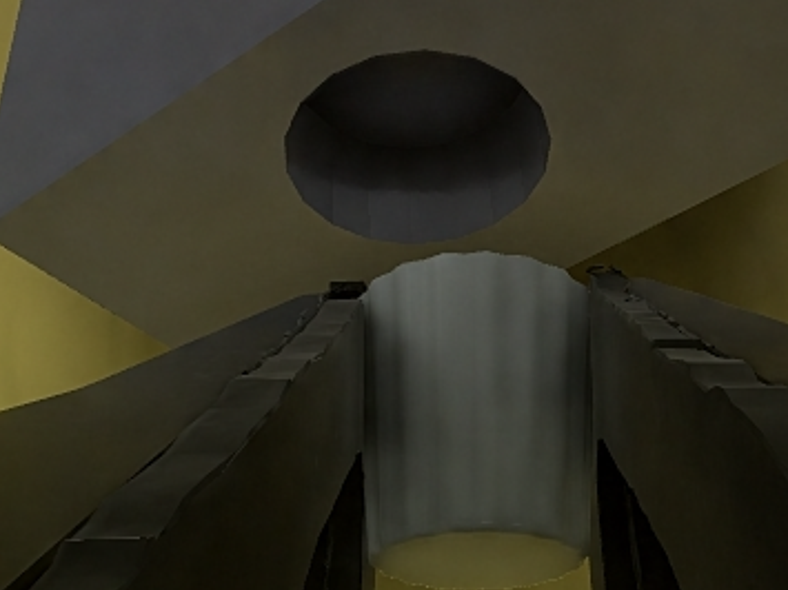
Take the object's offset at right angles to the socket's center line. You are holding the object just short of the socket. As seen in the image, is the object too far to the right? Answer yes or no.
Yes
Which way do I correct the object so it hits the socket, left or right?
left
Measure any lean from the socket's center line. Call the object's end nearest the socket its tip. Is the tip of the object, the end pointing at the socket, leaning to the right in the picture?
Yes
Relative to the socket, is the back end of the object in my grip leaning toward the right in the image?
No
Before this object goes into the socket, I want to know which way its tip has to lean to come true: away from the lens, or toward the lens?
Away from the lens
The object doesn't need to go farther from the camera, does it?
No, it doesn't.
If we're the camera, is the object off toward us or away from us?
away from us
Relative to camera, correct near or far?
Near
